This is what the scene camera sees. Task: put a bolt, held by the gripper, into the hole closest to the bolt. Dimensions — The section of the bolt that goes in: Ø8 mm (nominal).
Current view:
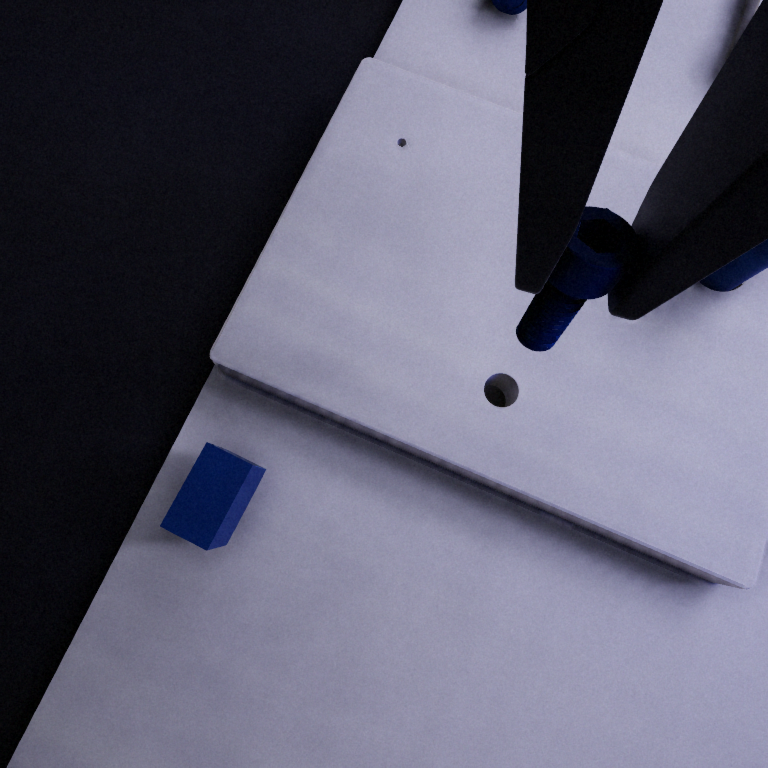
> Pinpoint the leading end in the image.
[535, 335]

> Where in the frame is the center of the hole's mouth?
[501, 390]

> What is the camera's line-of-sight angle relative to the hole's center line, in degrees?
17.9°

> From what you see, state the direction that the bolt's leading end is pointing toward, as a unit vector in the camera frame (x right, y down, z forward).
[-0.10, 0.46, 0.88]

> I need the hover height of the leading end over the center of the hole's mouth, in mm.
36 mm

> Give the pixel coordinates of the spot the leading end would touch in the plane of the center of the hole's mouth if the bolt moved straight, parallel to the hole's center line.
[495, 377]

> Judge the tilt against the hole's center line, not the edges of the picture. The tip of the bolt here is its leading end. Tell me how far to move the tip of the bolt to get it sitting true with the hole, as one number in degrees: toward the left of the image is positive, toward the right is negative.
-4.8°

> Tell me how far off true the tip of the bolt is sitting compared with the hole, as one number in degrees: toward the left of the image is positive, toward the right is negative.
4.8°

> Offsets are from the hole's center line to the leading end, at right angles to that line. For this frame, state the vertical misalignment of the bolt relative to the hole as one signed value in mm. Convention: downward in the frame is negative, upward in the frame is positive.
+3 mm

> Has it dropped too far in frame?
No

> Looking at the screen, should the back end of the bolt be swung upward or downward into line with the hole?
downward

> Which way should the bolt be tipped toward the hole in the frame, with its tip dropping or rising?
rising
